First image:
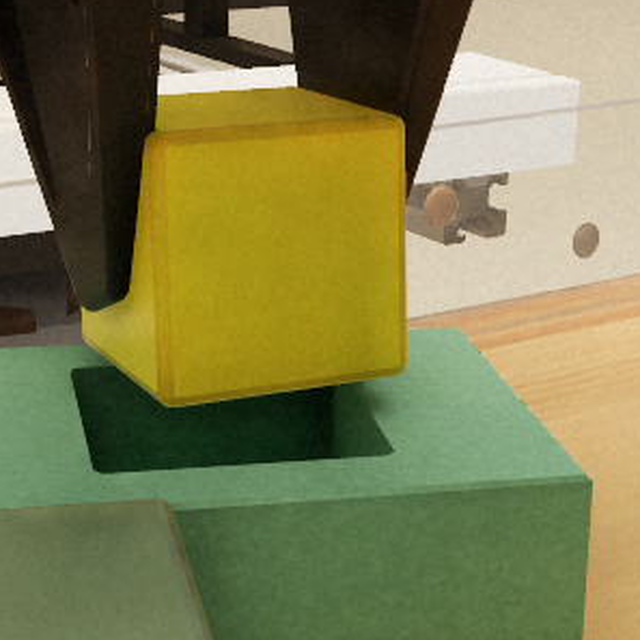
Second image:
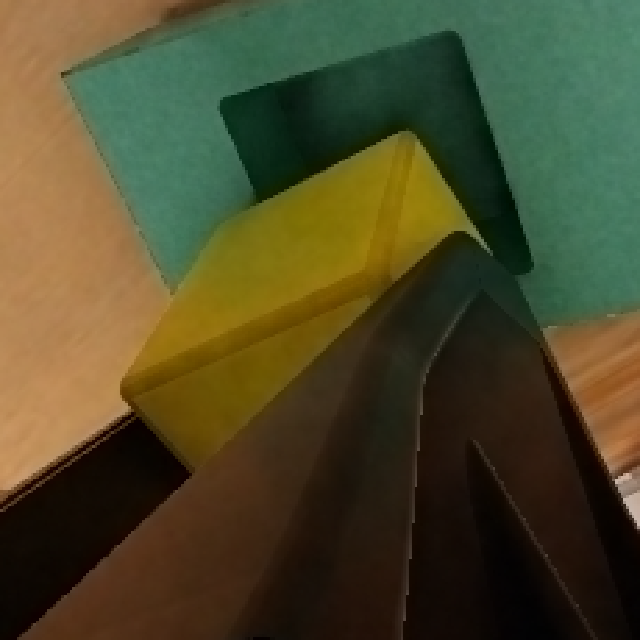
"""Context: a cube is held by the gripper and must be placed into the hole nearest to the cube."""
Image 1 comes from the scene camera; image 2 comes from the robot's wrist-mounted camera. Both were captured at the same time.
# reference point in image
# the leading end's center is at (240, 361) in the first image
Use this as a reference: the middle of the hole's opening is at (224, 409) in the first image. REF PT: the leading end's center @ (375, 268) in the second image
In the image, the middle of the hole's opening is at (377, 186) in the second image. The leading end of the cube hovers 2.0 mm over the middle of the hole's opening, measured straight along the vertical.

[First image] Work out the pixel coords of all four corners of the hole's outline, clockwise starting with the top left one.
(68, 368), (333, 355), (397, 455), (94, 474)
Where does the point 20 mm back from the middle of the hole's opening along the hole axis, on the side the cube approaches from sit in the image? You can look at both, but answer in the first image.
(225, 231)
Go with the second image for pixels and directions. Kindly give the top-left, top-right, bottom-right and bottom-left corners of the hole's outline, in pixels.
(214, 100), (457, 26), (537, 271), (311, 319)
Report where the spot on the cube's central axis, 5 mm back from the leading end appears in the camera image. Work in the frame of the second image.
(369, 293)
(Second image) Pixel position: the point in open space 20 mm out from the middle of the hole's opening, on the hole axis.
(339, 275)
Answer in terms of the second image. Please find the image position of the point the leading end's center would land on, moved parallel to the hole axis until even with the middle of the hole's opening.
(378, 260)
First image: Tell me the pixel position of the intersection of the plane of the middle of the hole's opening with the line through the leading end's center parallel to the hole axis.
(240, 378)
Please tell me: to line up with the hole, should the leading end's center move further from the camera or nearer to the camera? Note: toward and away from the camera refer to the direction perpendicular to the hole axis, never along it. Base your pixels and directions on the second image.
Nearer
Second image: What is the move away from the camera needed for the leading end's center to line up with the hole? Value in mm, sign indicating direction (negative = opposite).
-9.7
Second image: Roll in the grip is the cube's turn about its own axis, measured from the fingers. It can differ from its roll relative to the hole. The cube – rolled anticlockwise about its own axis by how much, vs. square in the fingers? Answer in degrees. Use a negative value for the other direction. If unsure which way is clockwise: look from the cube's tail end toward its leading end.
-3
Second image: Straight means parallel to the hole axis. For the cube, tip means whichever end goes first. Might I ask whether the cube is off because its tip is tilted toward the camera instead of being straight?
Yes
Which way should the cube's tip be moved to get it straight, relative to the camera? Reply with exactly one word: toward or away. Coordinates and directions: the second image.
away
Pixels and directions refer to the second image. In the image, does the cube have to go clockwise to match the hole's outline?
Yes.
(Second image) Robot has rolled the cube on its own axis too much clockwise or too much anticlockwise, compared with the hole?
anticlockwise
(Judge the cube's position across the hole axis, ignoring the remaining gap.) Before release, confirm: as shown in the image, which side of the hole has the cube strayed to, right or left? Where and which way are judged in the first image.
Right
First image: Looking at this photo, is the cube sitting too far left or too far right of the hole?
It's sitting too far right.
